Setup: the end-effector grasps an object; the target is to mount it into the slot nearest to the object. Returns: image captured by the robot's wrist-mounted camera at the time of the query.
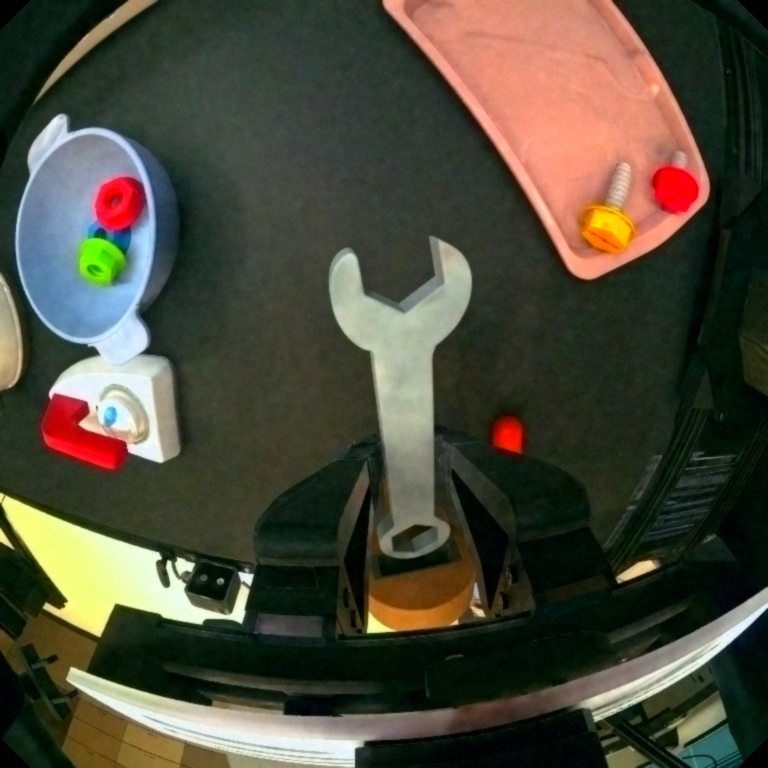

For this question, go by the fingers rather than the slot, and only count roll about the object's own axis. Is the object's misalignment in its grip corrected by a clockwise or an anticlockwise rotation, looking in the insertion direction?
Clockwise
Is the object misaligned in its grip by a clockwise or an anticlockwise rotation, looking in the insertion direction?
Anticlockwise
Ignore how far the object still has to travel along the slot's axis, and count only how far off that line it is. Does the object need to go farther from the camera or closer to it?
Closer to the camera, by 4.4 mm.
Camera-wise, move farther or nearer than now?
Nearer
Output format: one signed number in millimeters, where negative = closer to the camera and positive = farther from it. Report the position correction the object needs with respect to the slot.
-4.4
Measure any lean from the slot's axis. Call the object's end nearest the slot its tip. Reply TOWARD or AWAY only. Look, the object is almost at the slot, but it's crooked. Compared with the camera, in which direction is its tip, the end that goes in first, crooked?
AWAY
